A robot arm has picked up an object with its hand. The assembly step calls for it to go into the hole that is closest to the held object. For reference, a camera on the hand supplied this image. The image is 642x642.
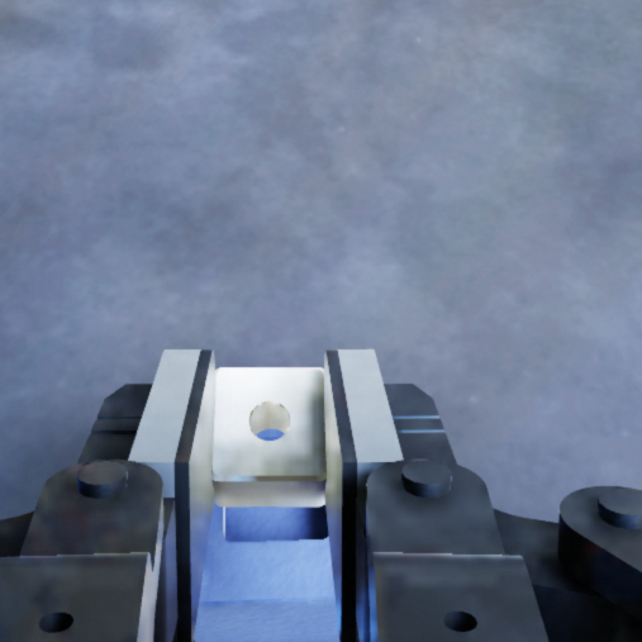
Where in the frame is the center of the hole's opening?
(275, 487)
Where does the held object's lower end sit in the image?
(271, 451)
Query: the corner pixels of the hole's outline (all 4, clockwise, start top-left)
(223, 438), (325, 435), (331, 538), (223, 542)
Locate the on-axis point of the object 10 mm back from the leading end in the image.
(269, 426)
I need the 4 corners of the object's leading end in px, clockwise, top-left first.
(217, 398), (326, 398), (328, 508), (212, 508)
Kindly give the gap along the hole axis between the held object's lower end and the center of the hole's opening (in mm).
23.2
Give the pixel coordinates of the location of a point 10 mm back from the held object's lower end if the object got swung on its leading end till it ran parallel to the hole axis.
(270, 424)
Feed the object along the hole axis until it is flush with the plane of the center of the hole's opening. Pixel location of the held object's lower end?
(273, 505)
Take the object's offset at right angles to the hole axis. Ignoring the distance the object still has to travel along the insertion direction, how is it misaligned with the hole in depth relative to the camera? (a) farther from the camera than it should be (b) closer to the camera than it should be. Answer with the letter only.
b
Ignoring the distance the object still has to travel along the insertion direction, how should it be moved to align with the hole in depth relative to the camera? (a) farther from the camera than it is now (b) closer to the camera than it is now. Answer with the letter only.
a
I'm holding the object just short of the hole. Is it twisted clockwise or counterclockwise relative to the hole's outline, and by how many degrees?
Clockwise, 2 degrees.
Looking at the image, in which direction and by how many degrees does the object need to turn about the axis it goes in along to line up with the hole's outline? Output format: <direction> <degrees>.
counterclockwise 2
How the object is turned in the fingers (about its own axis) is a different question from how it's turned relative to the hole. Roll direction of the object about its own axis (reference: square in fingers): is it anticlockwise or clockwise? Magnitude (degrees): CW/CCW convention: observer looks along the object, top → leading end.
0°
